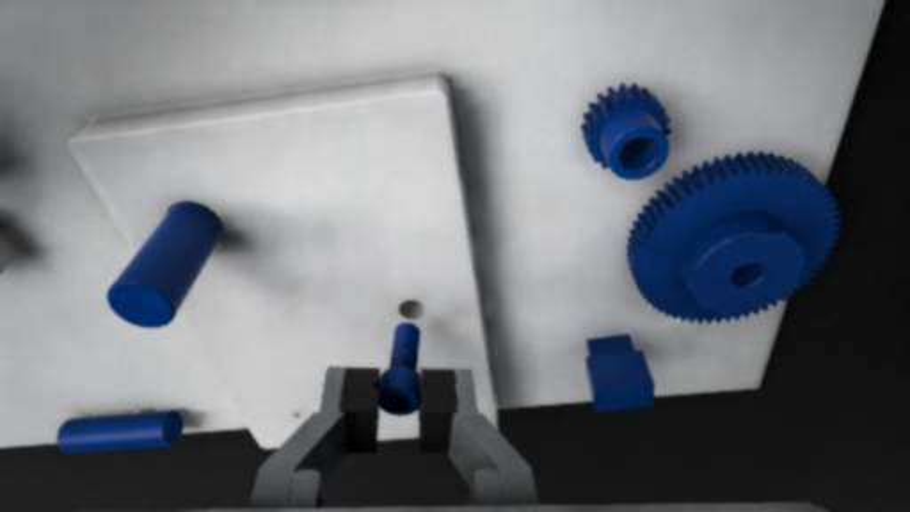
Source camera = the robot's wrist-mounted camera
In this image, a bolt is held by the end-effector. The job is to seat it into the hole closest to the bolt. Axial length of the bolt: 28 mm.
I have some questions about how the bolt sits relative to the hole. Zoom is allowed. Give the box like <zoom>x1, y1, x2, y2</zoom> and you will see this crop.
<zoom>310, 250, 490, 430</zoom>
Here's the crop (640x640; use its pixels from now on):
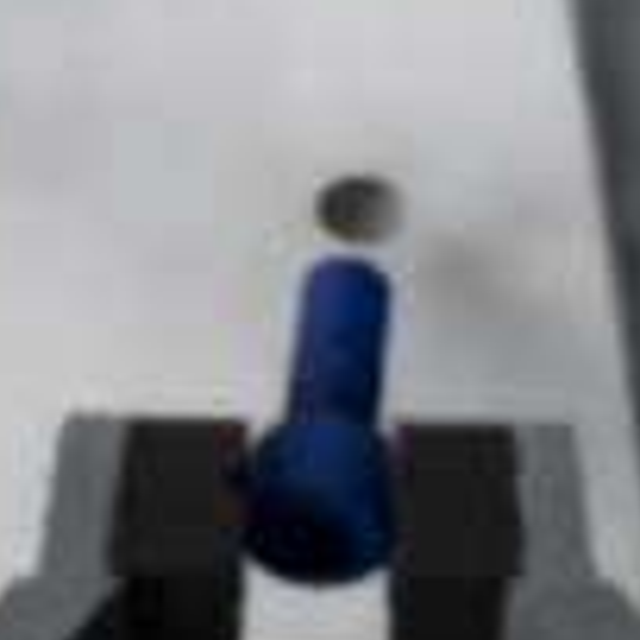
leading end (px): (347, 285)
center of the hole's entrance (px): (363, 212)
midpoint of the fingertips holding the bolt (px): (320, 458)
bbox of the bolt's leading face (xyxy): [303, 253, 392, 317]
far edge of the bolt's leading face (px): (344, 317)
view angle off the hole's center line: 44°
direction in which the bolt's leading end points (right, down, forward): [0.02, -0.60, 0.80]
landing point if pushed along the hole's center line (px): (357, 199)
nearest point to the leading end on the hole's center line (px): (355, 299)
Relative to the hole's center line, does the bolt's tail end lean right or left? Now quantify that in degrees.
1° left
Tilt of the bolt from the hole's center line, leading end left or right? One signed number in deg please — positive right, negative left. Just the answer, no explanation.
1
